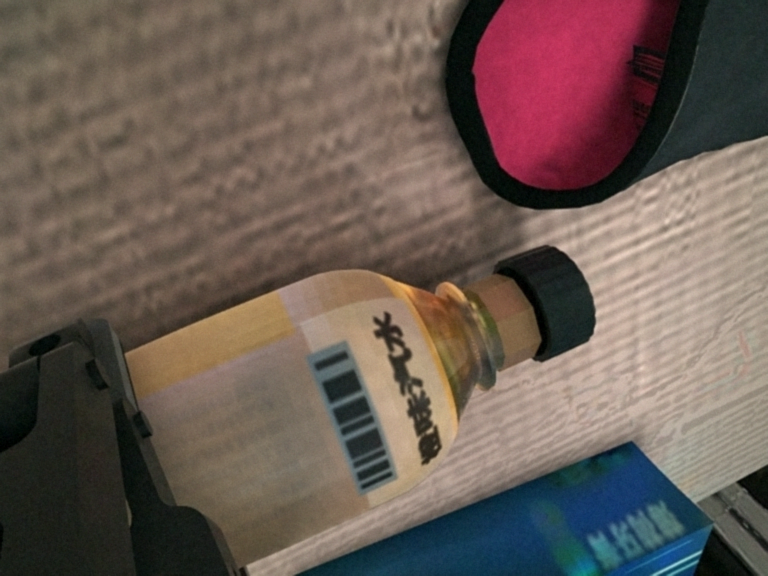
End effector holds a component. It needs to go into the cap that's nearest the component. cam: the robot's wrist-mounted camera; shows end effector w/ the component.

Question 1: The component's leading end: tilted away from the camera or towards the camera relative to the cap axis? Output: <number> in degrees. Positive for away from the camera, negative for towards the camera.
1

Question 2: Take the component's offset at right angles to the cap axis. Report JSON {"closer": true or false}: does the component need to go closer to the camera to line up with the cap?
{"closer": true}

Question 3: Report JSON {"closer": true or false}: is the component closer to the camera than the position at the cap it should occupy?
{"closer": false}
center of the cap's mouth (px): (519, 311)
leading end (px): (514, 314)
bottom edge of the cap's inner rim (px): (539, 356)
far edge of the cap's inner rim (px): (503, 317)
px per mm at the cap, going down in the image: 3.5
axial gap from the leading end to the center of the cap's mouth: 0.08 cm
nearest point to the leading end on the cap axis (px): (517, 312)
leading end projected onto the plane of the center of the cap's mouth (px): (517, 313)
